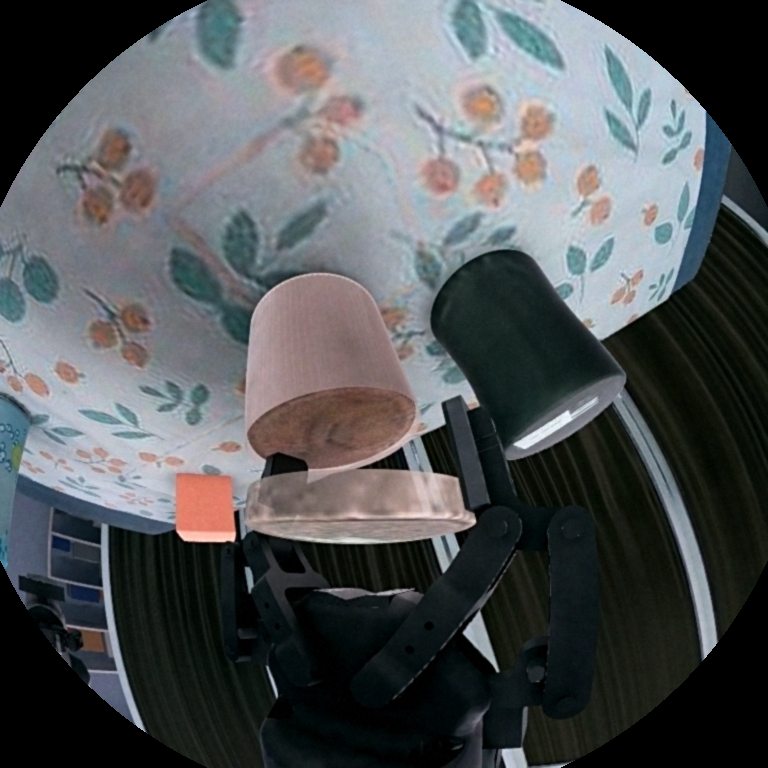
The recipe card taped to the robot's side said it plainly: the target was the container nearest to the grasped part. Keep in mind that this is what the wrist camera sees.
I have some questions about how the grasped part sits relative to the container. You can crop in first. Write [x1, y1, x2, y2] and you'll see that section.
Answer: [180, 220, 570, 610]
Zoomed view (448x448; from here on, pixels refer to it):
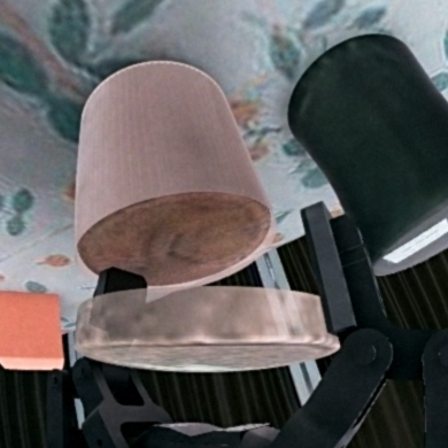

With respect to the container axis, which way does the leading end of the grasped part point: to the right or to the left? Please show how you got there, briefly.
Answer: Leading end at [207, 326]
10 mm back along its center line: [207, 356]
If it were straight, that would be at [214, 355]
The difference has a component of 6.9 px to the left
At about 3.22 px/mm, that's 6.9 / 3.22 = 2.1 mm
Its rear end leans asin(2.1 / 10) = 12° that way, so its leading end points to the right
Final answer: right

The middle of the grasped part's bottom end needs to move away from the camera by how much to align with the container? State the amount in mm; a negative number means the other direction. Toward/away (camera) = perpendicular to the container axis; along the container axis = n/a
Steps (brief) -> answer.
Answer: Leading end at [207, 326], container at [177, 249]
Gap along the axis ≈ 33.4 mm
Pushed straight on, it lands at [186, 237]
Its miss has a component of 9.5 px nearer to the camera
Scale that way ≈ 1.25 px/mm
Offset = 9.5 / 1.25 = 7.6 mm
Final answer: 7.6

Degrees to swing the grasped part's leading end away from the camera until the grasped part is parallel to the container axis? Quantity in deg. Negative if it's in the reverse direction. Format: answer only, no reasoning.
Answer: 1
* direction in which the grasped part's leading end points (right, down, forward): [-0.04, -0.81, 0.58]
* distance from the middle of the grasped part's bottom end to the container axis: 8.7 mm
